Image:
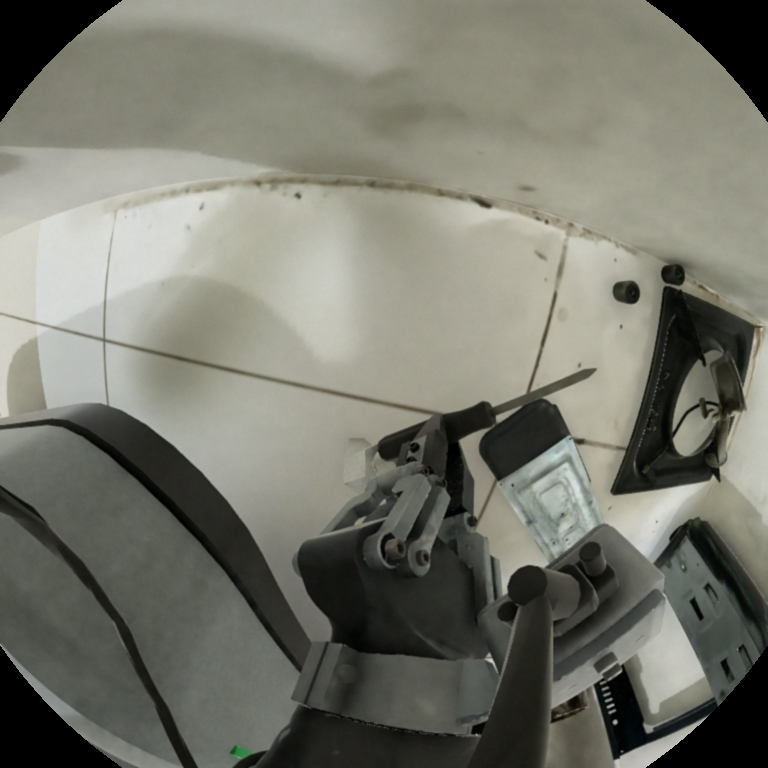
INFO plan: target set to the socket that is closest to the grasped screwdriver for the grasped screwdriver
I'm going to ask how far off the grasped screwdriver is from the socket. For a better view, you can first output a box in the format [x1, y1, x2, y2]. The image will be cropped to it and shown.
[330, 400, 450, 520]
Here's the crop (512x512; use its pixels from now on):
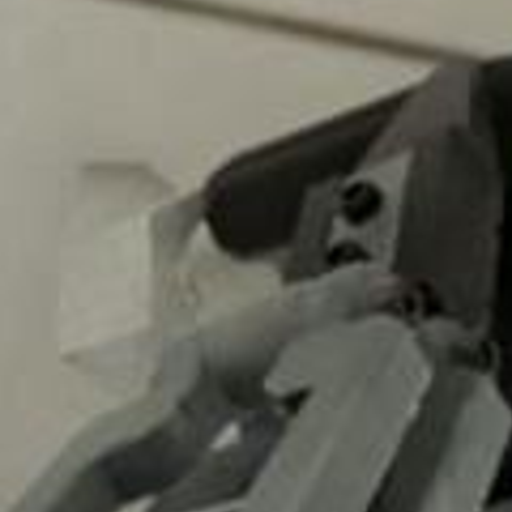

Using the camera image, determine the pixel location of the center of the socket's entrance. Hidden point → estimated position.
[231, 279]

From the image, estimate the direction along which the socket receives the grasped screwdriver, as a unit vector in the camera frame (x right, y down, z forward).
[-0.60, 0.41, 0.69]

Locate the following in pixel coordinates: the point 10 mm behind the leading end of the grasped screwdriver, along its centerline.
[278, 201]

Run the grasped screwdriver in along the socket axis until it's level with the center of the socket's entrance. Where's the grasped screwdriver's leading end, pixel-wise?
[222, 220]

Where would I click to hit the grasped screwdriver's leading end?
[231, 216]

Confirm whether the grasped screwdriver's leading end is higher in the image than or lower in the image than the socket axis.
Higher

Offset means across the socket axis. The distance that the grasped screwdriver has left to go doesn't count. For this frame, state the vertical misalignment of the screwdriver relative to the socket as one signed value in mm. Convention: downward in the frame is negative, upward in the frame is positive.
+9 mm

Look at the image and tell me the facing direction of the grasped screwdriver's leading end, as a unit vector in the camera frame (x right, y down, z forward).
[-0.73, 0.37, 0.58]

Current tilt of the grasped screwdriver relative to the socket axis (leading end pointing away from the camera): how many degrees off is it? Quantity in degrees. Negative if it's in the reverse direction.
-10

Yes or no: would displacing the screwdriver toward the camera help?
Yes

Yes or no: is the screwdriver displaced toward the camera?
No

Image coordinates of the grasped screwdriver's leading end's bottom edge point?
[248, 265]
